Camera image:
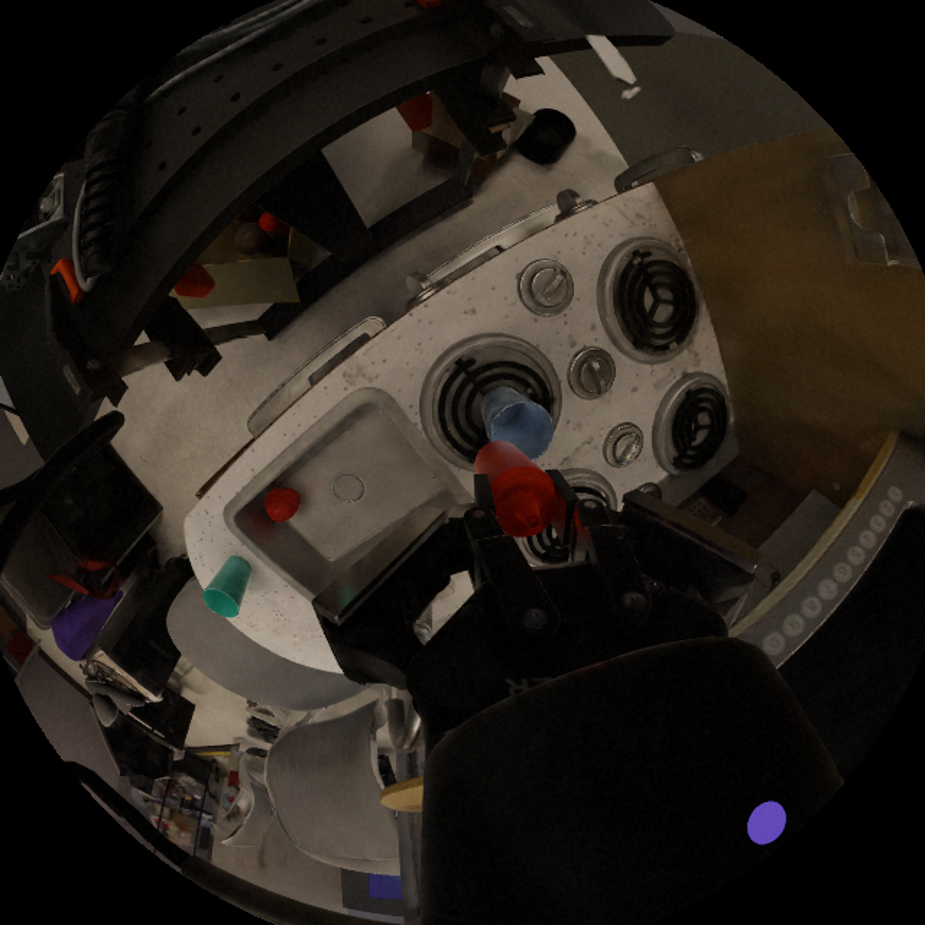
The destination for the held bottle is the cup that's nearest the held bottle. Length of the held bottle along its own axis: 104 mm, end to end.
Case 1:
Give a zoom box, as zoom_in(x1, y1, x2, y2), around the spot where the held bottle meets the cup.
zoom_in(330, 340, 590, 600)
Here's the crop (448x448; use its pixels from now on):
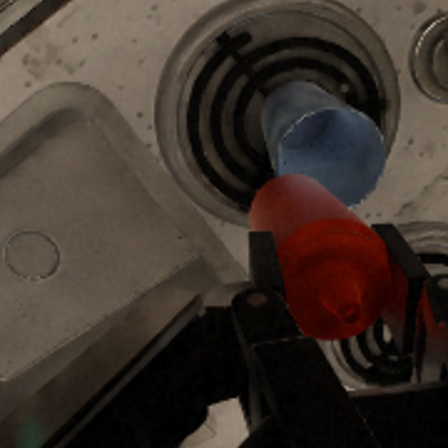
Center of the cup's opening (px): [331, 162]
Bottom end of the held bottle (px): [291, 214]
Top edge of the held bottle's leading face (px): [292, 173]
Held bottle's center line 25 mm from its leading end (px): [300, 229]
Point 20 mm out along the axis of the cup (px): [347, 181]
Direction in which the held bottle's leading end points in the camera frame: [-0.03, -0.21, 0.98]
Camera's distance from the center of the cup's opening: 24.5 cm
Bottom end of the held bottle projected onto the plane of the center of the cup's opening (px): [283, 200]
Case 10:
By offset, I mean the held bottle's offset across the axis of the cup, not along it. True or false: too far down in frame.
True
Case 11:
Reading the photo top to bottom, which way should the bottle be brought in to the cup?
Toward the top
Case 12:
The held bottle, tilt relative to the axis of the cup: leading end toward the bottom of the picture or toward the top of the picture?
Down
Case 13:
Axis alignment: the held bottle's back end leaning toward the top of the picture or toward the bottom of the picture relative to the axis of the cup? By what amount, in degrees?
13 degrees up
